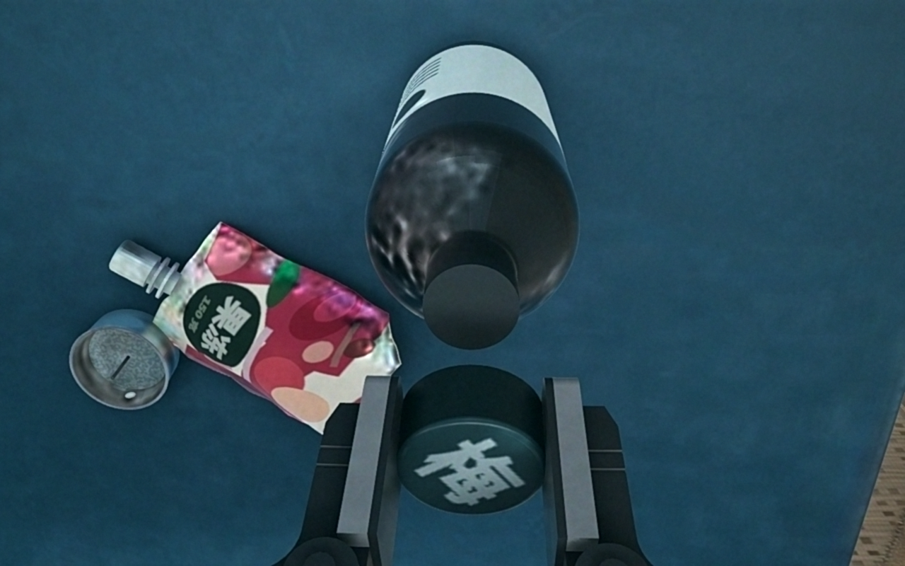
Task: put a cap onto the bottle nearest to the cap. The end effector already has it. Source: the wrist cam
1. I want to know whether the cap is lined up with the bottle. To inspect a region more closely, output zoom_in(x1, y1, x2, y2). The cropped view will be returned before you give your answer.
zoom_in(280, 190, 640, 550)
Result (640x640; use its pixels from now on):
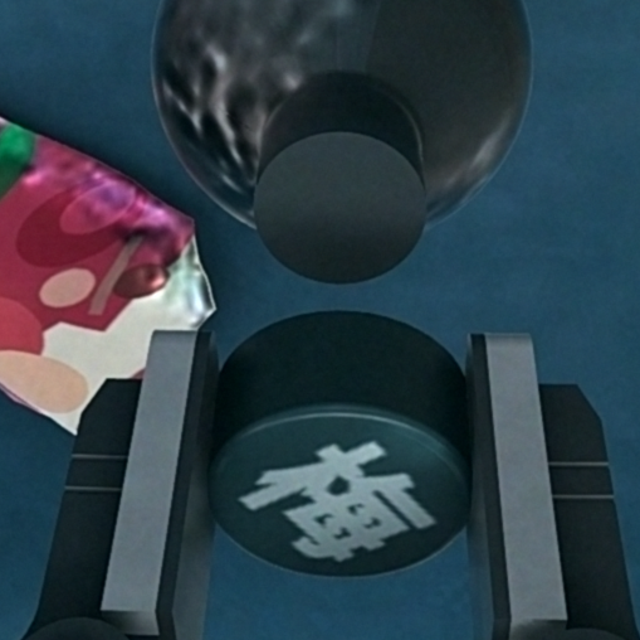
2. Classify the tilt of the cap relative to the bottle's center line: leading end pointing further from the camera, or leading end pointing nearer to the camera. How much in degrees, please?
Nearer, 11.7 degrees
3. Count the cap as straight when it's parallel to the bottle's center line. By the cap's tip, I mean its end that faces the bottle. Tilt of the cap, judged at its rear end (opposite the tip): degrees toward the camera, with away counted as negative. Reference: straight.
-11.7°
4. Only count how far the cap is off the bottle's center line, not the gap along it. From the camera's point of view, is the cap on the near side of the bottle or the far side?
The far side.
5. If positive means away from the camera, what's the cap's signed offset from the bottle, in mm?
+6.0 mm
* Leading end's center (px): (341, 399)
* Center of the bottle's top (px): (340, 210)
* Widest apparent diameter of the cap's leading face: 253 px
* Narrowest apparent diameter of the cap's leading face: 170 px
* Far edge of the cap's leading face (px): (340, 479)
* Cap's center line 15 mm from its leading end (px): (339, 503)
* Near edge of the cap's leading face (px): (343, 308)
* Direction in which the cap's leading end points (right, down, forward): [0.04, -0.63, 0.78]
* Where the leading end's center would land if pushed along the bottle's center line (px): (343, 247)
